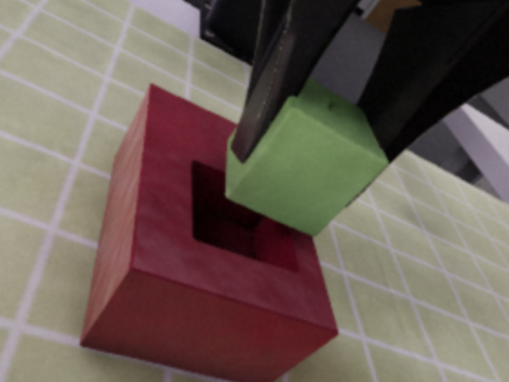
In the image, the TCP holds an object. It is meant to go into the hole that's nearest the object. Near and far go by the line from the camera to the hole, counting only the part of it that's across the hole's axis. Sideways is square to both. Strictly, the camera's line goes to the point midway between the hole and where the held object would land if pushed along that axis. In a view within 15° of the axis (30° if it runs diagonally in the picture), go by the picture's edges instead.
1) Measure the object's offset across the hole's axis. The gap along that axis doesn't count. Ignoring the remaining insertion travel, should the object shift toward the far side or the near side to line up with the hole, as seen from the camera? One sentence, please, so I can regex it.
It should shift toward the near side.
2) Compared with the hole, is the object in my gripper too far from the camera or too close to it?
It's too far from the camera.
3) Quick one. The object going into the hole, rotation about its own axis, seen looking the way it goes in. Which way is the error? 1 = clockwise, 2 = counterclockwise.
1
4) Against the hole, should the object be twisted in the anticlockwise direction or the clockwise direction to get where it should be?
anticlockwise
